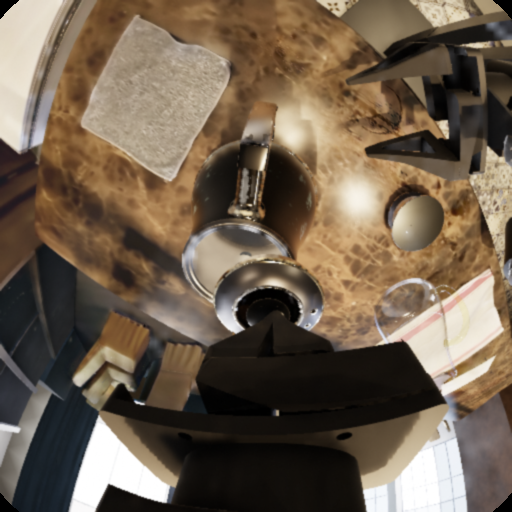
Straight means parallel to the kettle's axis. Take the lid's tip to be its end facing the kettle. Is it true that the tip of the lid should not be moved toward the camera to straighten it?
No
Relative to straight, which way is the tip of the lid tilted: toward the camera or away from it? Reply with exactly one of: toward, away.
away
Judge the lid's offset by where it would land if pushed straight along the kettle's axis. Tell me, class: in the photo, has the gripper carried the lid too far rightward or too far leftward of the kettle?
It has carried it too far rightward.
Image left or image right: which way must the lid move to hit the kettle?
Image left
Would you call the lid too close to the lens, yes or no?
No
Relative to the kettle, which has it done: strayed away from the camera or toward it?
away
